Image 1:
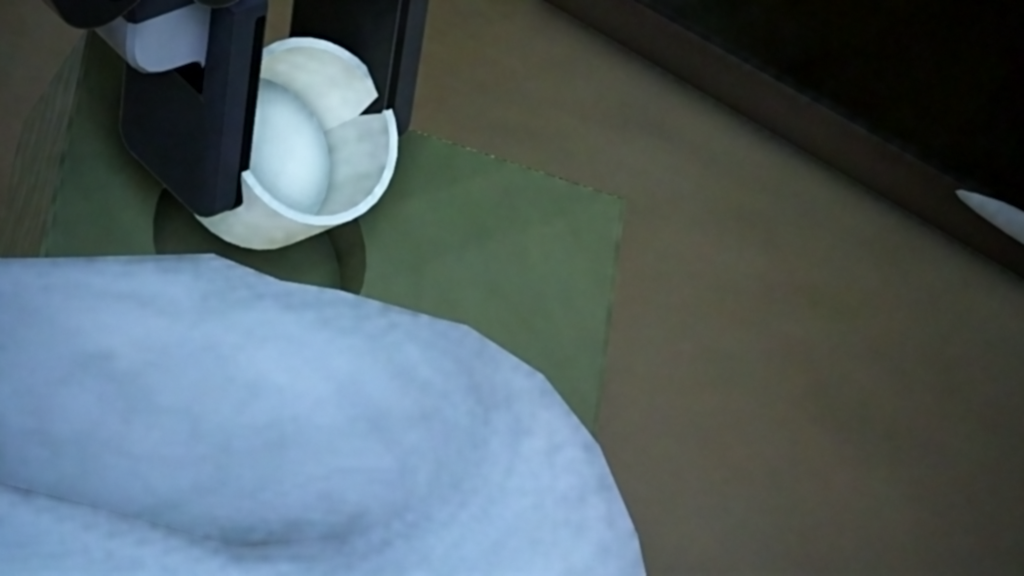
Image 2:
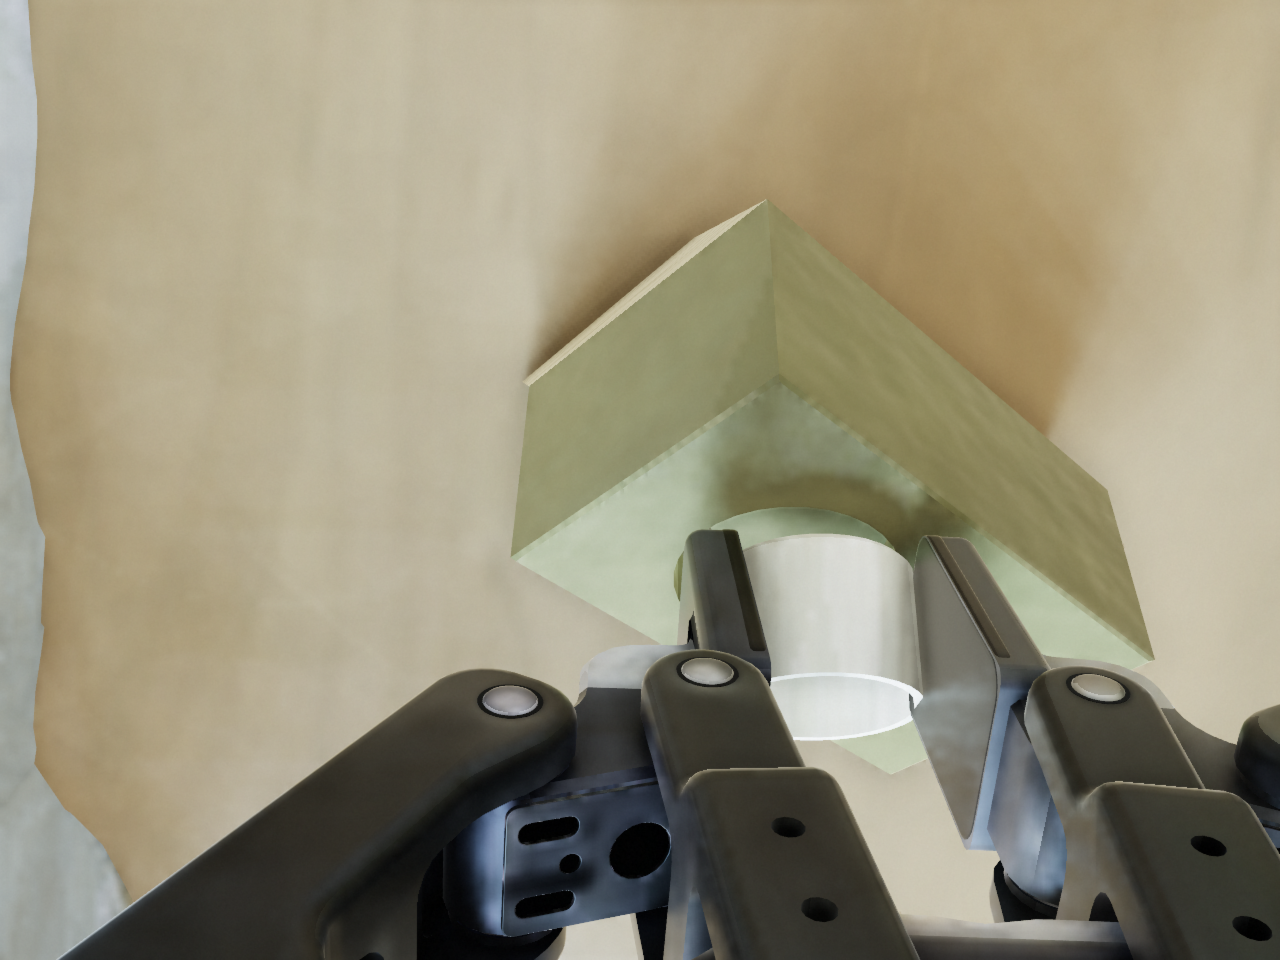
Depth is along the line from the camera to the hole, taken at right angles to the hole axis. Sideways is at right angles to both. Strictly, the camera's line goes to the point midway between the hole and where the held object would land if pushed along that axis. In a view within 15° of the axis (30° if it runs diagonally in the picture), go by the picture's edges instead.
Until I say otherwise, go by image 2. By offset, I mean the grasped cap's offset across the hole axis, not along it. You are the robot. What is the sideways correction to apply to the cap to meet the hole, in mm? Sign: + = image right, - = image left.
-3.6 mm

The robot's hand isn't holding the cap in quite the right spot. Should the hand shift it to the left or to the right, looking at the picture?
It should shift it to the left.

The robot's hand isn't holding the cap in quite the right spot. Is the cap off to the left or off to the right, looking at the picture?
It's off to the right.

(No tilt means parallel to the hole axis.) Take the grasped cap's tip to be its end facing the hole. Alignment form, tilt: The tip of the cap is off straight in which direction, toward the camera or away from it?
The tip is off straight by 13° toward the camera.

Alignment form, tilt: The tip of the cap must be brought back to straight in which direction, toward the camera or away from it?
The tip must be brought back 13° away from the camera.

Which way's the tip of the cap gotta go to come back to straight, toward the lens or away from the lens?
Away

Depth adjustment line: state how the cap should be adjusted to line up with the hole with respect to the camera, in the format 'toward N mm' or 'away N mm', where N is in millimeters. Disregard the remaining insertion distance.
away 9.7 mm

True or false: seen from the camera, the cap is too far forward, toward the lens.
True
